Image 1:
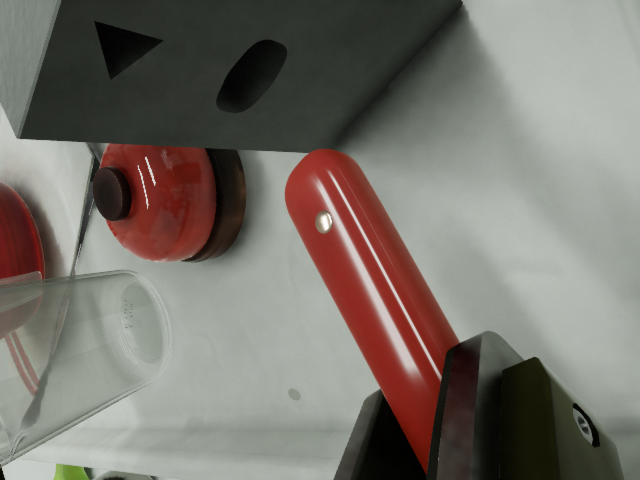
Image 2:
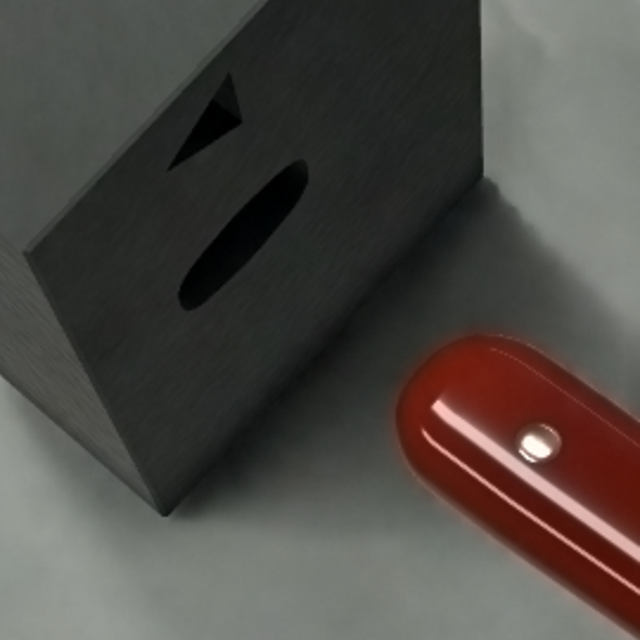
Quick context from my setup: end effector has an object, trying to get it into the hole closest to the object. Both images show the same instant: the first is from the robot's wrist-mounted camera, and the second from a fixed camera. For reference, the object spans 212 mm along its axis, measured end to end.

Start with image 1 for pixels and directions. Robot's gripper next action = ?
Swing the object's tail end 5° right and 8° farther from the camera, pivoting on its leading end. Then guide it straight in.
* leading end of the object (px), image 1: x=307, y=160
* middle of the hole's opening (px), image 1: x=251, y=79
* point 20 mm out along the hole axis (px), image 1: x=294, y=143
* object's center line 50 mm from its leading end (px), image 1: x=423, y=376
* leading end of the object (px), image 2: x=418, y=373
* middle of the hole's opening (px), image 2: x=244, y=236
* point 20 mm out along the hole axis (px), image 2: x=381, y=344
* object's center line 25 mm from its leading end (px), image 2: x=606, y=509
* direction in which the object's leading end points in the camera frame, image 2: [-0.63, -0.54, 0.56]
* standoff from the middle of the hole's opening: 2.51 cm
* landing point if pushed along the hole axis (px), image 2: x=244, y=236
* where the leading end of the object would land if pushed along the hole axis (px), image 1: x=252, y=79
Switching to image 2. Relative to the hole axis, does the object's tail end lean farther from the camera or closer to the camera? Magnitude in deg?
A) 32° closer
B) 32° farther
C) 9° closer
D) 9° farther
C
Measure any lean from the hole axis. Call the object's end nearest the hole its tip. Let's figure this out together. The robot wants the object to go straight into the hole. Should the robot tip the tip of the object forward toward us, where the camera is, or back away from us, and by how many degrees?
Forward toward us, 9 degrees.
